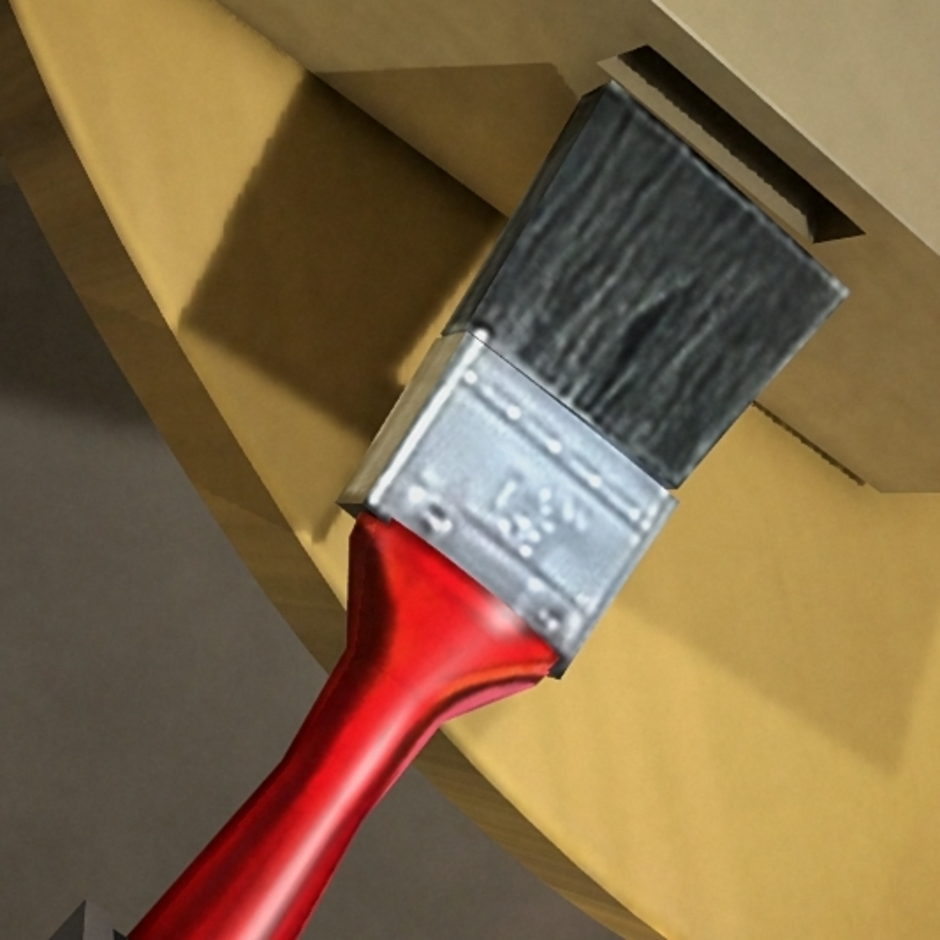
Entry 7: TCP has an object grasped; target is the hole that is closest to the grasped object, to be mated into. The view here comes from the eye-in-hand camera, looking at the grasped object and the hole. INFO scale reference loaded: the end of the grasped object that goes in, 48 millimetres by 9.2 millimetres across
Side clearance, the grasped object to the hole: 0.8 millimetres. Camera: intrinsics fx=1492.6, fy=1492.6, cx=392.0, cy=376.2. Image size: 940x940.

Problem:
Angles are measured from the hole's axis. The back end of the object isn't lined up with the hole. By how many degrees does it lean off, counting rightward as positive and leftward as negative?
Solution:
-12°
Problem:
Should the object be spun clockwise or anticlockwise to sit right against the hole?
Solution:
clockwise
